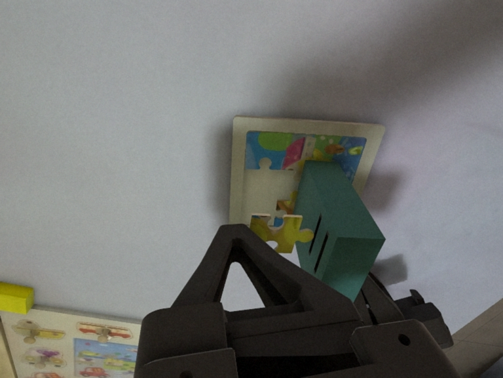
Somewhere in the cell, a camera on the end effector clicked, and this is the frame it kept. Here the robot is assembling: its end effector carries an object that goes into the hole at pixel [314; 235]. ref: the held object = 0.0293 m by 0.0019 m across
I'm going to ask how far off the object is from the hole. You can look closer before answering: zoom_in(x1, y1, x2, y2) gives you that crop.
zoom_in(220, 190, 350, 320)
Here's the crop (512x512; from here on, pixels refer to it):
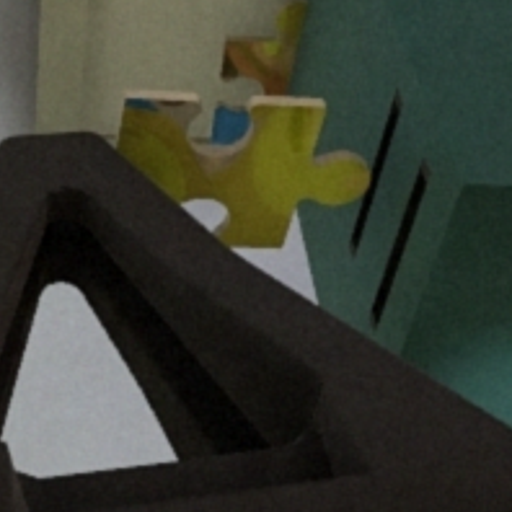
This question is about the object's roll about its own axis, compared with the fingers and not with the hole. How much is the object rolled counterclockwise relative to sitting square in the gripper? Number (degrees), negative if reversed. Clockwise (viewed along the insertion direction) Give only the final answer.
-1
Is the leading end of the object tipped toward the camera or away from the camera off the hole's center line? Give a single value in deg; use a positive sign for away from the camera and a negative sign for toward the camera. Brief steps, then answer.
If it were straight, the object would be seen about 72° from end-on
It's seen about 68° from end-on
Its tail end leans 72 - 68 = 4° toward the camera, so its leading end points away from the camera
=> +4
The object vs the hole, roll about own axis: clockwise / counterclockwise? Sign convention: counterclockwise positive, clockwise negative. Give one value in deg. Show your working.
Across its leading end, its midline runs from (361, 195) to (373, 162)
Matched to the hole, that would run from (361, 195) to (373, 162)
So it's rolled about 0°
=> 0
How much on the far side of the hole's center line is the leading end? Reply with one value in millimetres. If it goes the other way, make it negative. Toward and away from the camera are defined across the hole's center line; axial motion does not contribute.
-8.4
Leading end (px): (367, 179)
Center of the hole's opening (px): (374, 178)
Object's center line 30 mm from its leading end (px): (174, 172)
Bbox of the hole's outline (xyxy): [351, 98, 399, 253]
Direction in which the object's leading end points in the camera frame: [0.99, 0.06, 0.15]
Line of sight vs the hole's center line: 72 degrees
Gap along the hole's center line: 3.8 mm
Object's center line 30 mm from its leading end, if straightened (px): (172, 170)
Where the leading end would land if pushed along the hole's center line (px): (392, 180)
